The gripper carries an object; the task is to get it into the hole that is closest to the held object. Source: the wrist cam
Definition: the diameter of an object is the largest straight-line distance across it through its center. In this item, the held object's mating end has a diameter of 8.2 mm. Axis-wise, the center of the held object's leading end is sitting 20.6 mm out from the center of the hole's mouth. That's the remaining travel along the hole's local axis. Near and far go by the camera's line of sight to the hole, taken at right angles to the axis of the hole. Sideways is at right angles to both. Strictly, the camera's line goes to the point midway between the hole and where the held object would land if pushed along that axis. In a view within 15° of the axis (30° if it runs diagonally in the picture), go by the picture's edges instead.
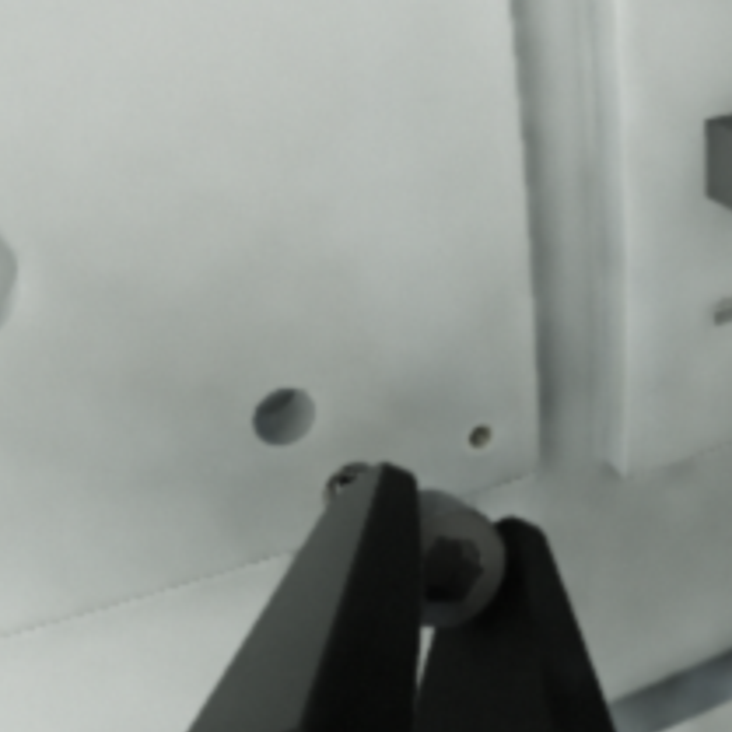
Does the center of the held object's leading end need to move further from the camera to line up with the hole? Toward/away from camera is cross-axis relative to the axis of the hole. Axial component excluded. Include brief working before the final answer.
Leading end at [353, 493], hole at [285, 417]
Gap along the axis ≈ 20.6 mm
Pushed straight in, it lands at [304, 415]
Its miss has a component of 8.0 px further from the camera
Scale that way ≈ 6.03 px/mm
Offset = 8.0 / 6.03 = 1.3 mm
Answer: no
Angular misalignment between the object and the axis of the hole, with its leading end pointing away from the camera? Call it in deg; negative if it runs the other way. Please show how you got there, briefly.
Leading end at [353, 493]
20 mm back along its center line: [419, 545]
If it were straight, that would be at [414, 589]
The difference has a component of 30.0 px nearer to the camera
At about 6.68 px/mm, that's 30.0 / 6.68 = 4.5 mm
Its tail end leans asin(4.5 / 20) = 13° that way, so its leading end points further from the camera
Answer: +13
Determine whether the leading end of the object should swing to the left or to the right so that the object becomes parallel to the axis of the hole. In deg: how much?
right, 8°
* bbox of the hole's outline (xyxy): [254, 388, 315, 445]
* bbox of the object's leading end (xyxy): [321, 460, 384, 525]
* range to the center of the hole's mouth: 15.0 cm
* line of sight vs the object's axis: 27°
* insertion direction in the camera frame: [-0.27, -0.47, 0.84]
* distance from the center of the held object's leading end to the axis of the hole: 2.7 mm
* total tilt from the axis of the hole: 15°
